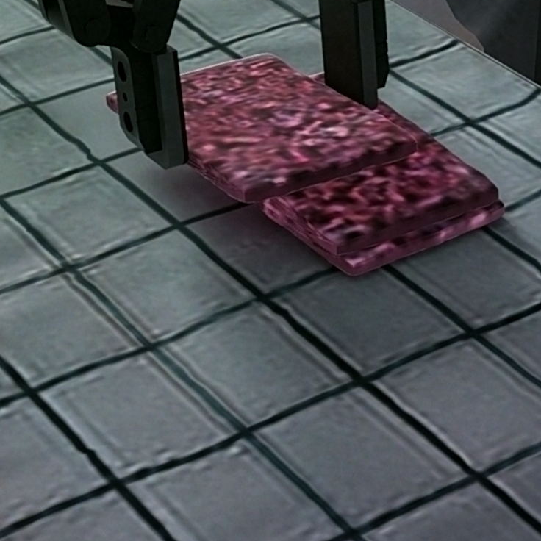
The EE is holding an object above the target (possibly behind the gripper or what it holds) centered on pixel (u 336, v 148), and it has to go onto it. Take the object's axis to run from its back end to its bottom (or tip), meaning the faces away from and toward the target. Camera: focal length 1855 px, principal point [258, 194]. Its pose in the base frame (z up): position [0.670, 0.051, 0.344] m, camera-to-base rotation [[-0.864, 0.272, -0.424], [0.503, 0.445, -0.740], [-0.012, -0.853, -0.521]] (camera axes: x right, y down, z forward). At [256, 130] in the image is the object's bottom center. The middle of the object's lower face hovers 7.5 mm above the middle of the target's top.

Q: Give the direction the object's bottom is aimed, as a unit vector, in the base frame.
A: [0.00, 0.14, -0.99]
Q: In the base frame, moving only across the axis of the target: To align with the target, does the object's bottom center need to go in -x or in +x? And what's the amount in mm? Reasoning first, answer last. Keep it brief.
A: Move right ≈ 25.1 mm, along [-0.86, 0.52, 0.00]
Move away from the camera ≈ 1.7 mm, along [-0.52, -0.86, 0.00]
x: 25.1 × -0.86 + 1.7 × -0.52 = -22.5 mm
Answer: 22.5 mm -x
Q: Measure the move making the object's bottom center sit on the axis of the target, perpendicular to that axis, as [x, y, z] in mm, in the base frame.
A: [-22.3, 11.5, 0.0]
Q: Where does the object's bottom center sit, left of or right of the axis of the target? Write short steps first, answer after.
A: Bottom at [256, 130], target at [336, 148]
Gap along the axis ≈ 7.5 mm
Pushed straight on, it lands at [256, 151]
Its miss has a component of 80.1 px left
Scale that way ≈ 3.2 px/mm
Offset = 80.1 / 3.2 = 25.0 mm
Answer: left
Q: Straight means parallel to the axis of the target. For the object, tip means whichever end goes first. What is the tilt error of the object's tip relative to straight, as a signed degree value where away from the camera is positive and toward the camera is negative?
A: -7°
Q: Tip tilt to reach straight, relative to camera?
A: 7° away from the camera.
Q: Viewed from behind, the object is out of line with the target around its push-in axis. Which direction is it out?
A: Clockwise
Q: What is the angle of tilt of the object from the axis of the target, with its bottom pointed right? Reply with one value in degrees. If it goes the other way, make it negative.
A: 4
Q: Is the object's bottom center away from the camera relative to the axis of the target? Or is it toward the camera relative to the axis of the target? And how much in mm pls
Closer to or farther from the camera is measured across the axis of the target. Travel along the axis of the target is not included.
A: 1.7 mm toward
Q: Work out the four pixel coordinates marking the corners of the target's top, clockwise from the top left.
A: [180, 111], [339, 65], [505, 187], [334, 245]
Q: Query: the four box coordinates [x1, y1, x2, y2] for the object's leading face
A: [102, 63, 426, 210]
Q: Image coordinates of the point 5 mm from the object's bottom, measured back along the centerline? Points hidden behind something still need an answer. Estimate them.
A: [255, 115]
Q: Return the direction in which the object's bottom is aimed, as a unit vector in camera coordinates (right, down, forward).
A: [0.09, 0.91, 0.42]
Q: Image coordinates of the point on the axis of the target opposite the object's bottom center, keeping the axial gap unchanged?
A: [337, 127]
